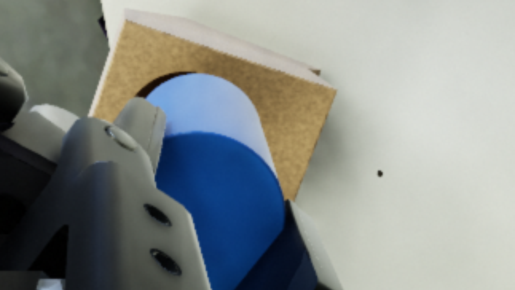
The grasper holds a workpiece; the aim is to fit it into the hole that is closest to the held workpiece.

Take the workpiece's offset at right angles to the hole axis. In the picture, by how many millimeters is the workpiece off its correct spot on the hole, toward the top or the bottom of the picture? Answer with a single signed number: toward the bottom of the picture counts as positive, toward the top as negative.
-2.8 mm
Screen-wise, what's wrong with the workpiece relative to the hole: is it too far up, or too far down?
It's too far up on the screen.
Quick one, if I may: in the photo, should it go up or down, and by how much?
Down, 2.8 mm
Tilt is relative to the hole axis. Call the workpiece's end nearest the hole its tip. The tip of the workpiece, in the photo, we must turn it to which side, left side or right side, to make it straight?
left
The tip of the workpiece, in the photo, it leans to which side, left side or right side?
right
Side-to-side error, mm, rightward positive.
1.7 mm
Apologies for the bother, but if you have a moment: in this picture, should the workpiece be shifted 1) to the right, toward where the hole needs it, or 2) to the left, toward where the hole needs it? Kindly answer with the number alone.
2
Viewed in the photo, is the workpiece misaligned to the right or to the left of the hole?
Right
